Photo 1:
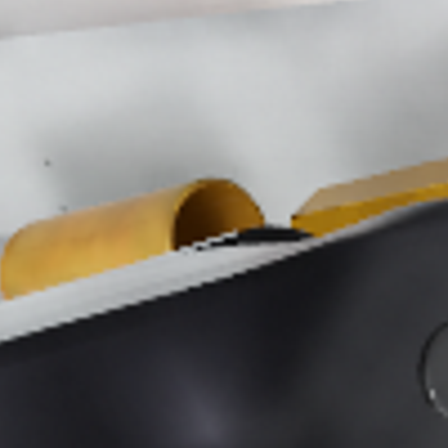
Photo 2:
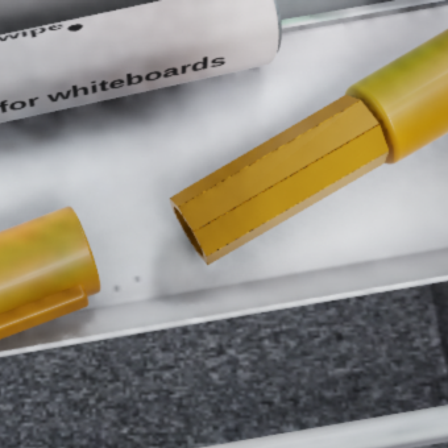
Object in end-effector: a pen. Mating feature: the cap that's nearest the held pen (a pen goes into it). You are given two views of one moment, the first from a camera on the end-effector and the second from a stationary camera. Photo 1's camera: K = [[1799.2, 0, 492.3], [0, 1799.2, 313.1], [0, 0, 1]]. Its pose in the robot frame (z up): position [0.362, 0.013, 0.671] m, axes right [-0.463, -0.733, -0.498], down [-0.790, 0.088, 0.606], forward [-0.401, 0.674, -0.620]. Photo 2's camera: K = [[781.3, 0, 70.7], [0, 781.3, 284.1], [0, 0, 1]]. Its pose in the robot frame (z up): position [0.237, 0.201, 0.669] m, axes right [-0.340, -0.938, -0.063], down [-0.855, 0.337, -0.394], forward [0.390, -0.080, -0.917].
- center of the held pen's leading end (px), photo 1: (338, 244)
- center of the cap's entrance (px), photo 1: (221, 242)
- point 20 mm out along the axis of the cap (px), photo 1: (330, 222)
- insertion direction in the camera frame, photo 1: [-0.73, 0.09, 0.67]
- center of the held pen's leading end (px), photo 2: (188, 231)
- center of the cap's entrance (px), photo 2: (85, 248)
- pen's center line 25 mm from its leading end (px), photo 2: (312, 159)
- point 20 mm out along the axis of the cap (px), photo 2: (189, 211)
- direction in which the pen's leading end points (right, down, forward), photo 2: [-0.86, 0.50, 0.06]
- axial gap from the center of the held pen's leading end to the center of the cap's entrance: 18.3 mm
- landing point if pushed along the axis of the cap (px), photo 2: (91, 266)
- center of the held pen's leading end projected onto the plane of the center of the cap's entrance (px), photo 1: (238, 261)
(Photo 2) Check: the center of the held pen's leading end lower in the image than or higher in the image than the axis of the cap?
lower
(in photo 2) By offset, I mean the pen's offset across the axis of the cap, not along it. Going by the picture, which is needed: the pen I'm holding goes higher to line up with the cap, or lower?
higher
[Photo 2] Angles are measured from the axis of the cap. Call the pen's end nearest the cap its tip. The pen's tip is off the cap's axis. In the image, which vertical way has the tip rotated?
Down
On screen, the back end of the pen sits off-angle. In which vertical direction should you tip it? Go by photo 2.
Down
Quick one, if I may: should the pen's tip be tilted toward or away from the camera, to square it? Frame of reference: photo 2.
Toward
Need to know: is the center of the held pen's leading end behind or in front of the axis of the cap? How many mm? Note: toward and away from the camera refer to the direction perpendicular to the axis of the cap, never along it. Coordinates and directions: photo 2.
0.8 mm in front
